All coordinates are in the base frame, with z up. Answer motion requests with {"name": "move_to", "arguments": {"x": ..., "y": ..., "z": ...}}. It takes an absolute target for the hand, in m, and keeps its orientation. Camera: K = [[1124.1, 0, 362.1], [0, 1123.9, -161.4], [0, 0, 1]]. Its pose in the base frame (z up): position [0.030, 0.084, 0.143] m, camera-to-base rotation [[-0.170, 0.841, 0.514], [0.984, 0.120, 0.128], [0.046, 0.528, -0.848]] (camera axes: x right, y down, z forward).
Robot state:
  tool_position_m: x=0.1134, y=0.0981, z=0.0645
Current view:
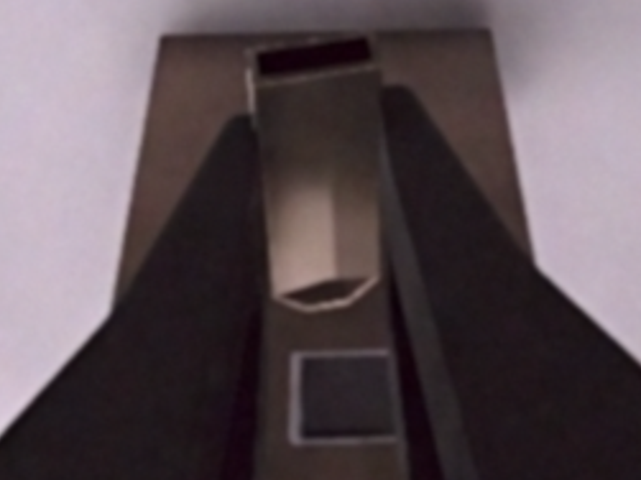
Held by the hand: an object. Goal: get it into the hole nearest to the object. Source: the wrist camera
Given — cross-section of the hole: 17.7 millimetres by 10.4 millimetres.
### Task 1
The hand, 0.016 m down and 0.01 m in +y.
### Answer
{"name": "move_to", "arguments": {"x": 0.1134, "y": 0.1081, "z": 0.0485}}

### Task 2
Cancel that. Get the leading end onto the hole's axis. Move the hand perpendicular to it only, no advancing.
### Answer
{"name": "move_to", "arguments": {"x": 0.1125, "y": 0.1034, "z": 0.0646}}
